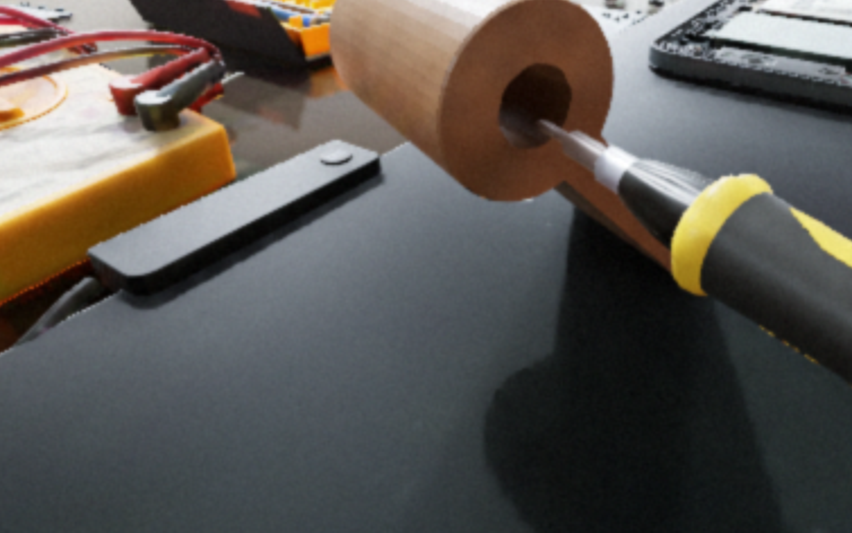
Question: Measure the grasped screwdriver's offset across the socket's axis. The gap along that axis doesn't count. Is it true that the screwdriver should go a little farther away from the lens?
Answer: No

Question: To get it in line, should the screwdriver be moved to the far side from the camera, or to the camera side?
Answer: To the camera side, 1.2 mm.

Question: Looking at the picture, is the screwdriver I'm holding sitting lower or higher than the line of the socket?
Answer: lower

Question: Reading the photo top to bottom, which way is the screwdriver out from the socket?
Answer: Toward the bottom

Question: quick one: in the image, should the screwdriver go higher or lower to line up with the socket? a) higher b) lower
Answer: a
